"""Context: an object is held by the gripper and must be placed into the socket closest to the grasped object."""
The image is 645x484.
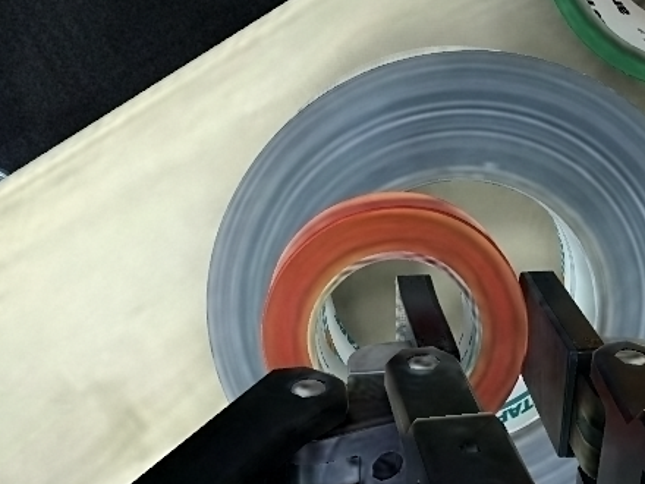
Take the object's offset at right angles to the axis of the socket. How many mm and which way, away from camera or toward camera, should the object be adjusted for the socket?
18.2 mm away from the camera.
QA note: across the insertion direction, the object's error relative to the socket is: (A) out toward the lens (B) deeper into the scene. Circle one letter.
A
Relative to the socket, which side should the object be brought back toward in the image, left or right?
Right
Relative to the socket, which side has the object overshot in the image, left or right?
Left
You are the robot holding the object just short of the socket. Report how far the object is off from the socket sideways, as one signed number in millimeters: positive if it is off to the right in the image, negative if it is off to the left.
-15.6 mm
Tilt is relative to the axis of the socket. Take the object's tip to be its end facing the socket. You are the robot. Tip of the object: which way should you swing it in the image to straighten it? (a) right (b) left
a
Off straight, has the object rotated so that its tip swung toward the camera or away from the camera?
Away from the camera
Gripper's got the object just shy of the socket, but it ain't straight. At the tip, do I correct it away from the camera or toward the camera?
Toward
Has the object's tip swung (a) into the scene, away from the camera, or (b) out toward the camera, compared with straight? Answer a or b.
a
